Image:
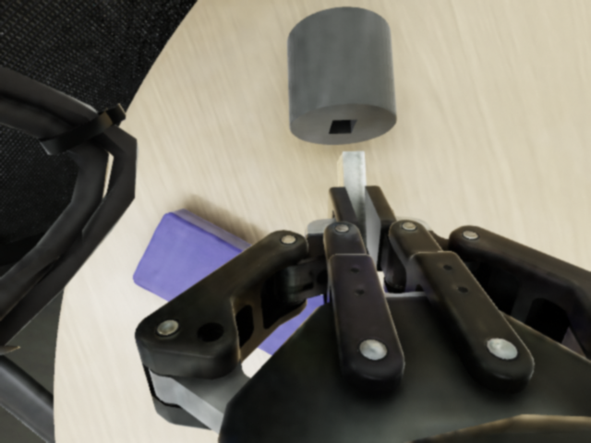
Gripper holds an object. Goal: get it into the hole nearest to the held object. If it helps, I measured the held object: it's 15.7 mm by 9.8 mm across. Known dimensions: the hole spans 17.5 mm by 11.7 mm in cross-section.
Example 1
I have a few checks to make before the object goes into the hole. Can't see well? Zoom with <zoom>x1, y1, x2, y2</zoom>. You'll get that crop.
<zoom>260, 90, 430, 260</zoom>
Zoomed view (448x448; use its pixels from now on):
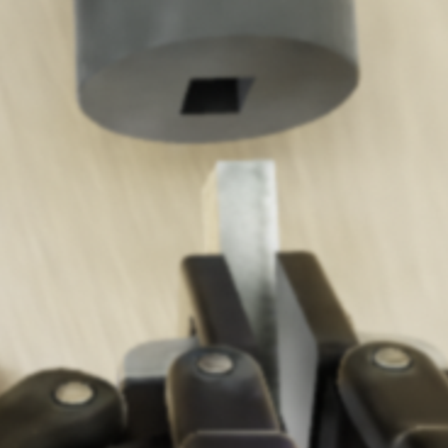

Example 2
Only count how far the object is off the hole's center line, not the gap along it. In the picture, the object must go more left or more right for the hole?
More left

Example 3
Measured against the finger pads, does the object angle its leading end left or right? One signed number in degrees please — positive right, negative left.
0

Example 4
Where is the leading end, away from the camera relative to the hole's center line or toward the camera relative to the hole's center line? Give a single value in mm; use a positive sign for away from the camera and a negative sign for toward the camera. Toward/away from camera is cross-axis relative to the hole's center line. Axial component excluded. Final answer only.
-7.9

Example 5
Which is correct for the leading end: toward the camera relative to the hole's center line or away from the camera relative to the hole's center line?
Toward

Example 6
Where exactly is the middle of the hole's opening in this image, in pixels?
[216, 96]

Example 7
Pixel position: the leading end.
[236, 173]

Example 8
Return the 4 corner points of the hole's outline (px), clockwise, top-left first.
[190, 78], [255, 76], [238, 113], [179, 114]

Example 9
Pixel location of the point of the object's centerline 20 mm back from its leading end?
[241, 284]

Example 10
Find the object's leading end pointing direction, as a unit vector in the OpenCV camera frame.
[-0.02, -0.99, 0.15]

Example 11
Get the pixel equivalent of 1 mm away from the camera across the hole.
2.1

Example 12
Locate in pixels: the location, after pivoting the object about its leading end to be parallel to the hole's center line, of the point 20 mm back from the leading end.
[242, 284]

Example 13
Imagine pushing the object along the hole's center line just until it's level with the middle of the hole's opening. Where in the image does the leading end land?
[231, 78]
